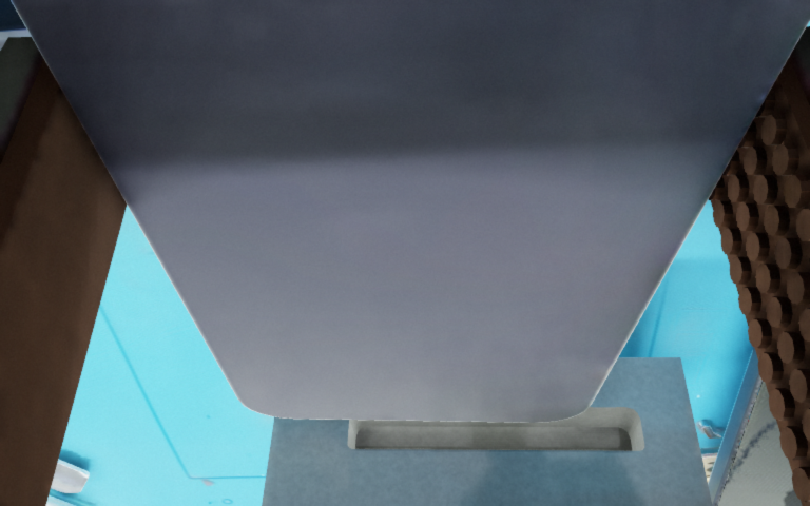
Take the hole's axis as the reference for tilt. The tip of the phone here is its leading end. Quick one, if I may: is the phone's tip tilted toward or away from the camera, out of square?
Away
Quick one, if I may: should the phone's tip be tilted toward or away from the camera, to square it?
Toward
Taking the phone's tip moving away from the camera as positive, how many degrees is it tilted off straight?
2.1°
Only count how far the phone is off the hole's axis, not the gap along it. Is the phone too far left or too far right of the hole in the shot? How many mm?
Left, 18.4 mm
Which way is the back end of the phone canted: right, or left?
It's canted right.
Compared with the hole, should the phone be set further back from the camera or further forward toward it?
Further back
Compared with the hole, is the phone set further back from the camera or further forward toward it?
Further forward
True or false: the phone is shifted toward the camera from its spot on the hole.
True
